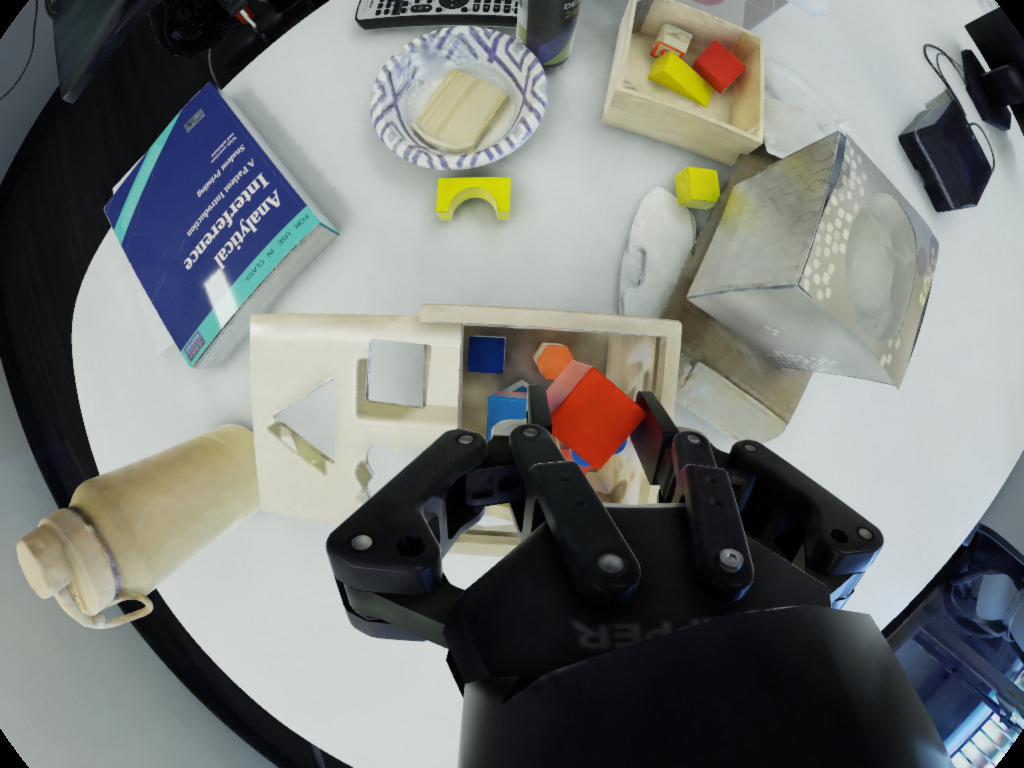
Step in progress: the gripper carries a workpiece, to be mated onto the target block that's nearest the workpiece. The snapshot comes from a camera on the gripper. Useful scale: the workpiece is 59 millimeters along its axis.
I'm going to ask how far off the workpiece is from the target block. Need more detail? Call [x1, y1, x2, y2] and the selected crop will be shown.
[500, 330, 630, 460]
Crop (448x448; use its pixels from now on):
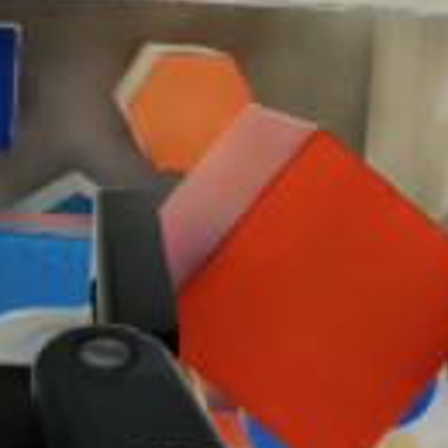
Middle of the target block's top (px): (194, 113)
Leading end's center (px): (261, 236)
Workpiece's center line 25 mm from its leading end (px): (288, 262)
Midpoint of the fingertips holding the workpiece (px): (306, 269)
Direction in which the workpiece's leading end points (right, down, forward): [0.00, -0.10, 0.99]
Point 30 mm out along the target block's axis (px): (211, 126)

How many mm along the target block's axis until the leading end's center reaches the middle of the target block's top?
Can't tell exactly when looking along the axis: roughly 76 to 107 mm. A side view would settle it.
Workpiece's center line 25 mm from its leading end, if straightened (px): (289, 267)
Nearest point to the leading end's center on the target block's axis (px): (254, 158)
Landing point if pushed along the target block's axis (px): (200, 169)

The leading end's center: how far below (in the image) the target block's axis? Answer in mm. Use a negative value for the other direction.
11.5

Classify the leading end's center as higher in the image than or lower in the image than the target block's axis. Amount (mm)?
11.5 mm lower

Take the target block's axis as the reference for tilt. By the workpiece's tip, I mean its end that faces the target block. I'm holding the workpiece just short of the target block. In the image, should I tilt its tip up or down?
Up

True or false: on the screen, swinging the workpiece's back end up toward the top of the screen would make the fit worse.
True
